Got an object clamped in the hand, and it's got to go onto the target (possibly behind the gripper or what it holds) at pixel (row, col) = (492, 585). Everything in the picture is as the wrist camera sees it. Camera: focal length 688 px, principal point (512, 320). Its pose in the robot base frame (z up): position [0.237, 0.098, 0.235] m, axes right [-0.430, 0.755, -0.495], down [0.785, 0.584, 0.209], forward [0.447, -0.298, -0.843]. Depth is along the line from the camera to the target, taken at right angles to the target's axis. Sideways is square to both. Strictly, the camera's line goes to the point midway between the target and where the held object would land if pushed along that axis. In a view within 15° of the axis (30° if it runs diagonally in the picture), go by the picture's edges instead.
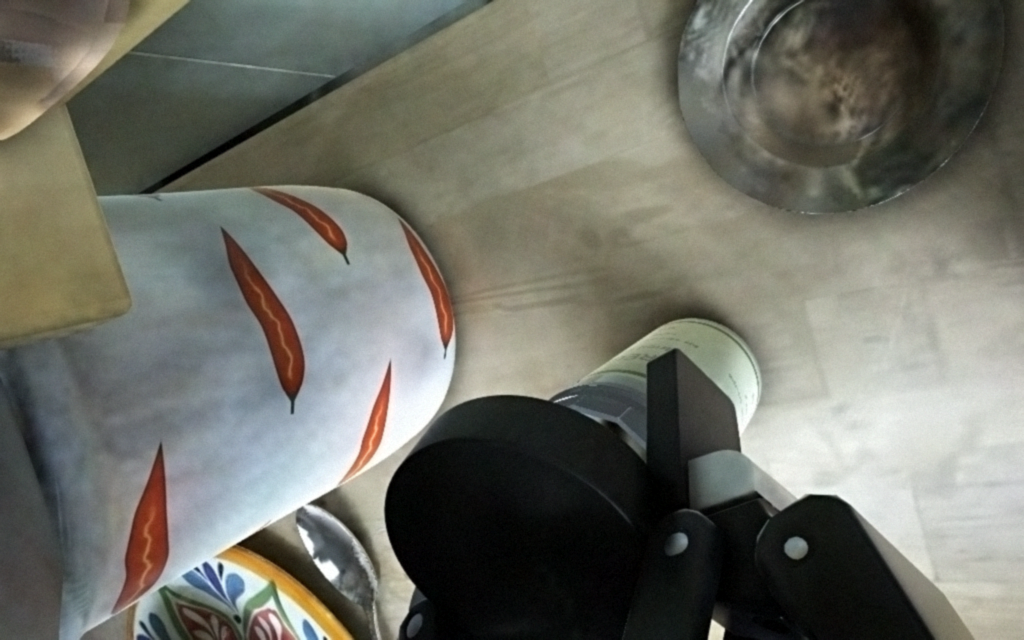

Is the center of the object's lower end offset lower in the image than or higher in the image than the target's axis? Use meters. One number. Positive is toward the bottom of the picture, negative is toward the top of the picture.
-0.0049

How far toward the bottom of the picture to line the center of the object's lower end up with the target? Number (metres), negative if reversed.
0.0049
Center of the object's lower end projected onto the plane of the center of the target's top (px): (609, 438)
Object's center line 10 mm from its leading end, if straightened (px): (510, 532)
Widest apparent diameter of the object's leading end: 273 px
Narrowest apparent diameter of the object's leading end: 190 px

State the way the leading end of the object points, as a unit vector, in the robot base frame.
[-0.14, -0.24, -0.96]

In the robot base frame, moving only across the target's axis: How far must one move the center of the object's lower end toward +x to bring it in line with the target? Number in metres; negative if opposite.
0.0162

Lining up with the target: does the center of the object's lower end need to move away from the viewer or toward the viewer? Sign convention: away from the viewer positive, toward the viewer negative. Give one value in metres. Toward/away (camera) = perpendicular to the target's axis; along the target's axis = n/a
0.0156

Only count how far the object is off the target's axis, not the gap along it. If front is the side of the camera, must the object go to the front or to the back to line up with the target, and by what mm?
To the back, 15.6 mm.

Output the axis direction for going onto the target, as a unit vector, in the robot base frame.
[0.00, 0.00, -1.00]
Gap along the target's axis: 0.0364 m

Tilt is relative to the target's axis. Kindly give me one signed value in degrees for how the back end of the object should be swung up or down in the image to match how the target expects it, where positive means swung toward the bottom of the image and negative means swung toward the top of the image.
-15°
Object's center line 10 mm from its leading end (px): (518, 545)

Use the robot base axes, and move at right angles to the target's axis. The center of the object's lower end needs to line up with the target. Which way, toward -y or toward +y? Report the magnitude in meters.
+y, 0.0026 m
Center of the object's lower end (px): (537, 507)
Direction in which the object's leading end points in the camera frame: [0.36, -0.45, 0.82]
